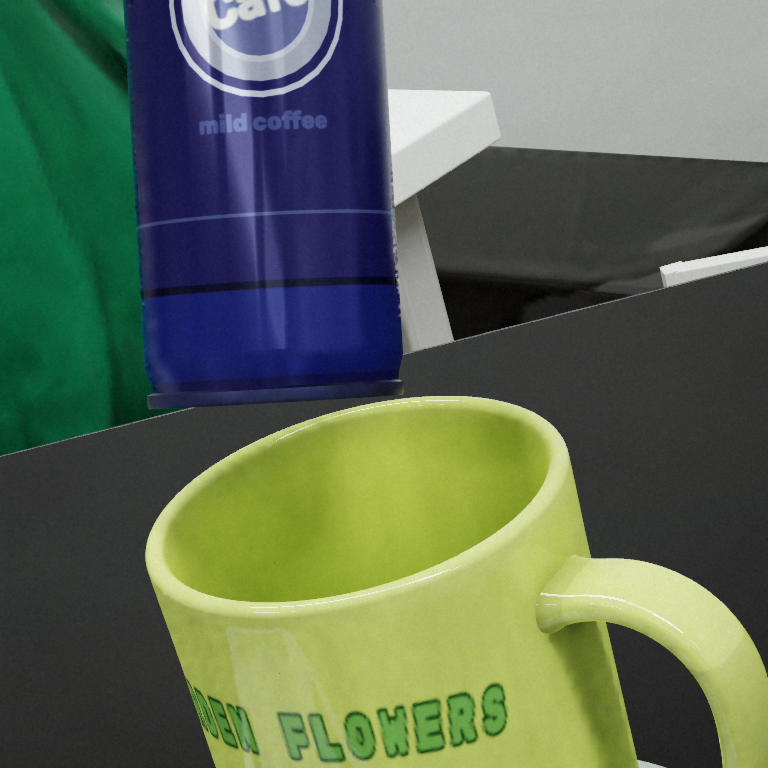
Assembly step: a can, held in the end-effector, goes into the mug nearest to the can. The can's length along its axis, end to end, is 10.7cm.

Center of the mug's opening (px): [353, 494]
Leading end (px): [276, 401]
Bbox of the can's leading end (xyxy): [148, 394, 404, 409]
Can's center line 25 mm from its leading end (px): [268, 273]
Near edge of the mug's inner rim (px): [381, 583]
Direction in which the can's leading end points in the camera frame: [0.06, 1.00, 0.00]
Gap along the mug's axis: 21.0 mm
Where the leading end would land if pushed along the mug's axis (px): [303, 496]
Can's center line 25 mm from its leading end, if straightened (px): [242, 285]

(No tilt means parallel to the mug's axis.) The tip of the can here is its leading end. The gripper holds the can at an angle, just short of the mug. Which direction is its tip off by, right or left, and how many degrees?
Left, 13 degrees

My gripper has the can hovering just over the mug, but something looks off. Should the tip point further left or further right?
Further right.

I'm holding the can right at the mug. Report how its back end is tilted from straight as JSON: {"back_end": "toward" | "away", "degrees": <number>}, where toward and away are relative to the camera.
{"back_end": "away", "degrees": 23}

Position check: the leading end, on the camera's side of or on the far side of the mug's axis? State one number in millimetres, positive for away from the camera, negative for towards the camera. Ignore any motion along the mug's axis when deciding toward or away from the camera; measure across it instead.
+5.5

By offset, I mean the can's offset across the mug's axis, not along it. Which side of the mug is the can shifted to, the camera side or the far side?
The far side, 5.5 mm.
